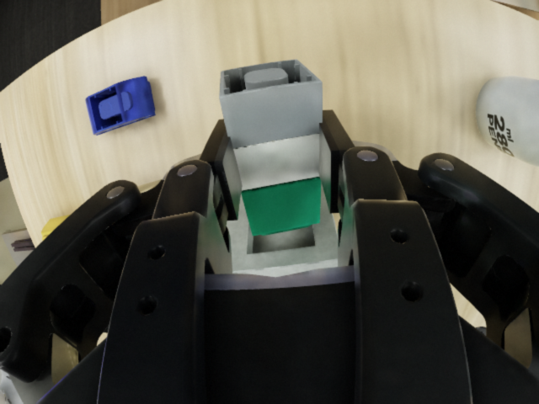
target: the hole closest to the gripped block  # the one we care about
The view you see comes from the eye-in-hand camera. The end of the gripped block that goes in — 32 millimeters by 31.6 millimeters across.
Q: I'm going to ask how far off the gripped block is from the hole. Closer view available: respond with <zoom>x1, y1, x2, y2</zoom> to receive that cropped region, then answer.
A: <zoom>80, 20, 400, 340</zoom>
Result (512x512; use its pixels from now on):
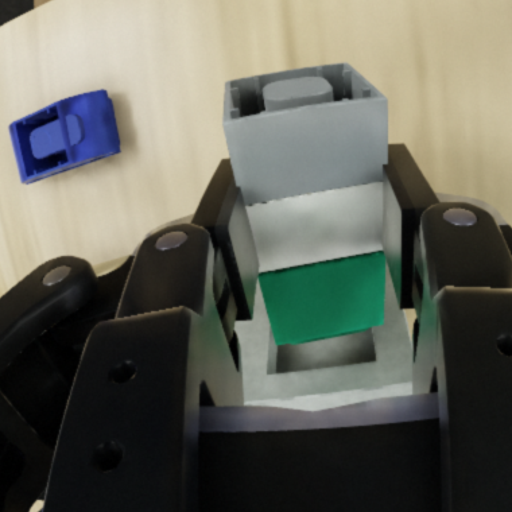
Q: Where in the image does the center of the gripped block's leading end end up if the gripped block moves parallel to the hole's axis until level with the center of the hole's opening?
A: [327, 328]
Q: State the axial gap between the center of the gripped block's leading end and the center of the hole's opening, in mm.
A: 11 mm
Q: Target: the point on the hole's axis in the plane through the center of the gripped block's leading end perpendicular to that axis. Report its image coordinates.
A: [313, 304]
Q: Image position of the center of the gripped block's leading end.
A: [322, 307]
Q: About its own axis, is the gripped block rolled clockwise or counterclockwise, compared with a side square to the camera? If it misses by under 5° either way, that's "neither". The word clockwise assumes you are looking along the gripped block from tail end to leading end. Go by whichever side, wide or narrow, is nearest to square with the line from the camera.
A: counterclockwise
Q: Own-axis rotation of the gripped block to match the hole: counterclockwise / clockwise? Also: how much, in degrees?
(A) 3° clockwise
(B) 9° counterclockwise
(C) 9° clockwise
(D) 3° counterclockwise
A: C
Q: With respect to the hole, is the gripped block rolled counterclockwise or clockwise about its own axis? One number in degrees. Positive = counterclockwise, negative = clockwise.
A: 9
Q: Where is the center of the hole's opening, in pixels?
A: [319, 326]
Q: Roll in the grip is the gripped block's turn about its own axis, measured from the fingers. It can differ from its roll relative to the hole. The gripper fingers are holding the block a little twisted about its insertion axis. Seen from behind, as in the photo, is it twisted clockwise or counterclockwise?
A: Counterclockwise
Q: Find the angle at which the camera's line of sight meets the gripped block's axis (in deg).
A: 43°
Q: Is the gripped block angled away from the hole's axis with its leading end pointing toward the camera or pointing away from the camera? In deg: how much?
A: away, 1°
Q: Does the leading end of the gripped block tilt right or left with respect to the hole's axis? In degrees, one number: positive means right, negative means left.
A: -5
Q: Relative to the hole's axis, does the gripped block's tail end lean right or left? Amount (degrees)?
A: right, 5°
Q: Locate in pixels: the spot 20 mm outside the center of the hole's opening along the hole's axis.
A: [308, 284]
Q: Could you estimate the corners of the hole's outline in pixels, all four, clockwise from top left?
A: [271, 296], [365, 282], [377, 361], [266, 374]
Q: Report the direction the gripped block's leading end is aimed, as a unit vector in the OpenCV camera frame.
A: [0.11, 0.71, 0.70]
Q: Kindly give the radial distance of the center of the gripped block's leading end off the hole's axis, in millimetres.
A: 3 mm
